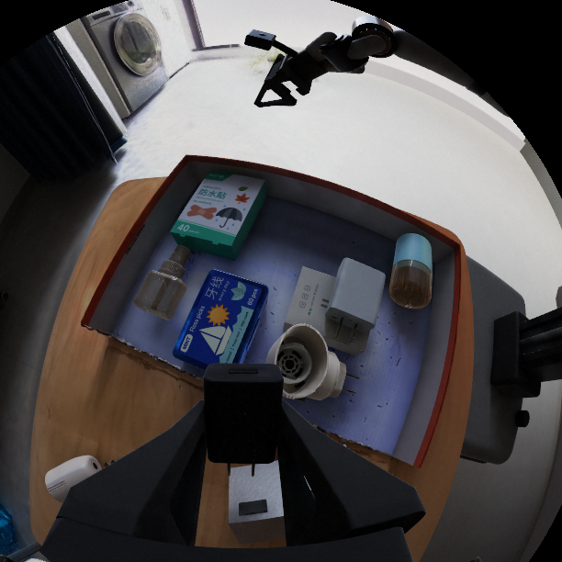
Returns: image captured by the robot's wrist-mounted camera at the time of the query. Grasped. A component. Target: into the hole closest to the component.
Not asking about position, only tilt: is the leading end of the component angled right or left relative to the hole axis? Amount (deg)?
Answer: Left, 13.9°
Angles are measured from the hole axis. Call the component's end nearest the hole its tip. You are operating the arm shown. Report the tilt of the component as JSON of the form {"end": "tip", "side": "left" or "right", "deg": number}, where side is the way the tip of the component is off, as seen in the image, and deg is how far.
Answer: {"end": "tip", "side": "left", "deg": 13.9}
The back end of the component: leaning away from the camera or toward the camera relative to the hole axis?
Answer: Away
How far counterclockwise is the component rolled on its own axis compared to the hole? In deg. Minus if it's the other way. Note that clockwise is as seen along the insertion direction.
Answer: -1.6
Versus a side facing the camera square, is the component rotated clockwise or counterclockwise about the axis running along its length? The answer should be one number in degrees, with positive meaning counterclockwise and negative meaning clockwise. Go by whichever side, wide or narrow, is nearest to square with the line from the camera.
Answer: 0.4
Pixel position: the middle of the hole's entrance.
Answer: (252, 507)
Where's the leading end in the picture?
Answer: (240, 472)
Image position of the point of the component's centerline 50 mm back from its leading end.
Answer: (243, 391)
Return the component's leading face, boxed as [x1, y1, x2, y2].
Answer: [227, 468, 254, 476]
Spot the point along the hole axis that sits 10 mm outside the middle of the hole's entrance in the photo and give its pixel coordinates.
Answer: (250, 499)
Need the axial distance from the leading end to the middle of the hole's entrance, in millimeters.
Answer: 36.5 mm
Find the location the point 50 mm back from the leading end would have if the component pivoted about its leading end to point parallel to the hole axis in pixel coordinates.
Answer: (216, 399)
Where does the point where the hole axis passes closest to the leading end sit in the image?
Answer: (241, 475)
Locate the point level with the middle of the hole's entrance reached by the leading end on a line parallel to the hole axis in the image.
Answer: (252, 505)
